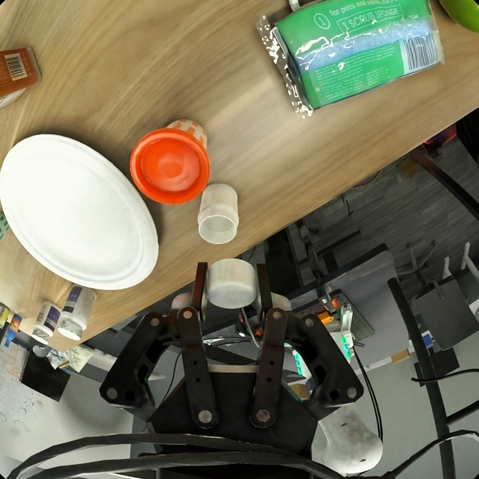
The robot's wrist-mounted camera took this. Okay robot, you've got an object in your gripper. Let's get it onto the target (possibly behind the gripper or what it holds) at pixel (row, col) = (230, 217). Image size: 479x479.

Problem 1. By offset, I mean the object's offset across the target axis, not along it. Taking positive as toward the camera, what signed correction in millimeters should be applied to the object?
+10.4 mm
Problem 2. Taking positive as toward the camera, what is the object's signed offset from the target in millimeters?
-10.4 mm
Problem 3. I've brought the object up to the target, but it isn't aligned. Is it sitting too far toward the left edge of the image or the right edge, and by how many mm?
The right edge, 11.2 mm
